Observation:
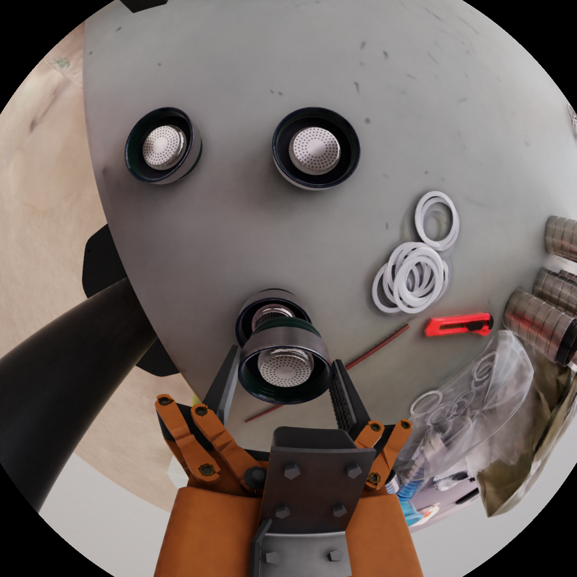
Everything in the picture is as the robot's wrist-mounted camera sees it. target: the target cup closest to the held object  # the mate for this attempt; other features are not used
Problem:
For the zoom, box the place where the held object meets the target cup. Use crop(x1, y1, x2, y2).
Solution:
crop(160, 210, 350, 400)
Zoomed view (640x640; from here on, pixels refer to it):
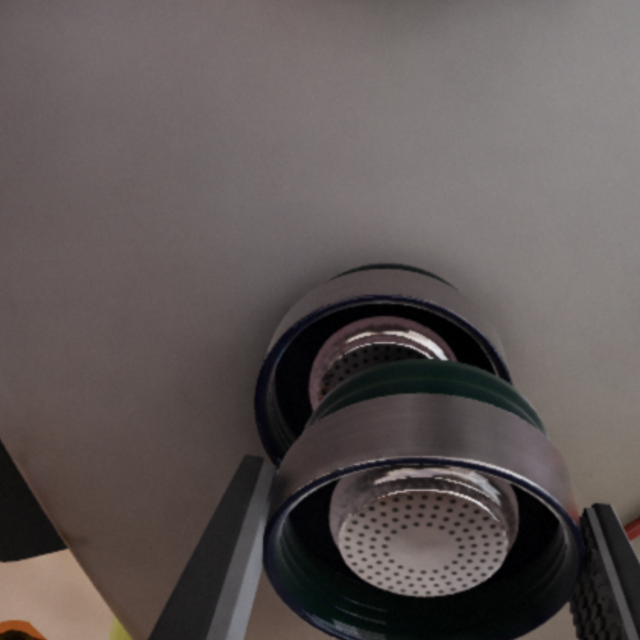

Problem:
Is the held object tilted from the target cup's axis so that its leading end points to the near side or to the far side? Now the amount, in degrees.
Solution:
11° to the near side

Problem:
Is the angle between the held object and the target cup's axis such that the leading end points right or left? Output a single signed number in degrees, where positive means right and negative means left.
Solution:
2

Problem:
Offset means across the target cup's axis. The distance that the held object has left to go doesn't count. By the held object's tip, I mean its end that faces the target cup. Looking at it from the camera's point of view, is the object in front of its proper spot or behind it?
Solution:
behind

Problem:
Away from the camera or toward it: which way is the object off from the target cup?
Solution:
away

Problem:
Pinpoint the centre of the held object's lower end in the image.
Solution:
(425, 454)

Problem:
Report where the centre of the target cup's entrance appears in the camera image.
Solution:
(384, 417)

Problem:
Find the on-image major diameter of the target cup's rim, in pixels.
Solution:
248

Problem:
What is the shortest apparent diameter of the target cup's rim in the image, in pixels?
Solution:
213

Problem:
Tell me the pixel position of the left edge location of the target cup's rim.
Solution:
(260, 414)

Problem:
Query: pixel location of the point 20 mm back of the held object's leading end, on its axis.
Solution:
(424, 514)

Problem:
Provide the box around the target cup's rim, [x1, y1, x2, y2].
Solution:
[260, 301, 508, 516]

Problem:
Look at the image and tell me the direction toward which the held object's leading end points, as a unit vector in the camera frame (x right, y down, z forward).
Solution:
[0.01, -0.49, 0.87]

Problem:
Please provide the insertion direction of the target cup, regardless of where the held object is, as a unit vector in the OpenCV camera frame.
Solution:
[-0.03, -0.32, 0.95]

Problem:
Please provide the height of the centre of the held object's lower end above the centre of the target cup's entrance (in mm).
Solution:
13.7

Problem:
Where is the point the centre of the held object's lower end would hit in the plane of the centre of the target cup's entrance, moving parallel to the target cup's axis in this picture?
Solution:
(424, 426)

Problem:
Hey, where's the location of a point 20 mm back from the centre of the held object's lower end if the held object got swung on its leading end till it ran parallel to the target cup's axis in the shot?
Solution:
(427, 502)
